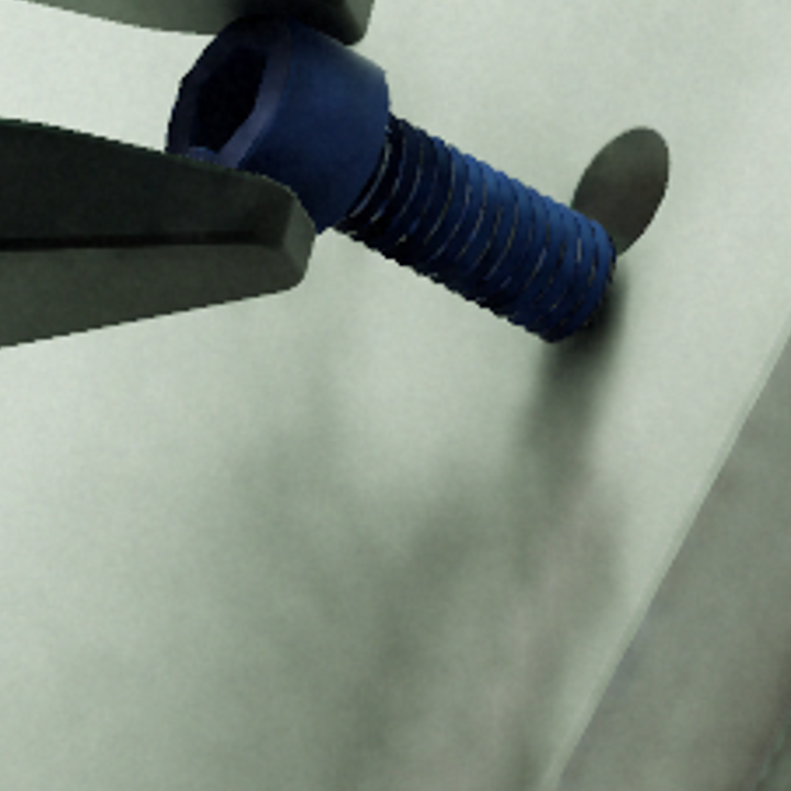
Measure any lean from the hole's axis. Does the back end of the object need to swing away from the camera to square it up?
No
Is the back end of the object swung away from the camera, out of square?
Yes
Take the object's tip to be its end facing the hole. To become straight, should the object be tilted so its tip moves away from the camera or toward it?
It should be tilted so its tip moves away from the camera.
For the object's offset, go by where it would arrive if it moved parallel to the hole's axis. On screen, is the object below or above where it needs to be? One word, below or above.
below
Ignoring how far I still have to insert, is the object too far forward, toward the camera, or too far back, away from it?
It's too far forward.
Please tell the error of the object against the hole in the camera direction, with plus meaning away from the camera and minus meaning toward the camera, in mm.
-2.4 mm
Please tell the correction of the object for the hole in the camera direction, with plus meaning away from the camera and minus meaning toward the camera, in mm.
+2.4 mm
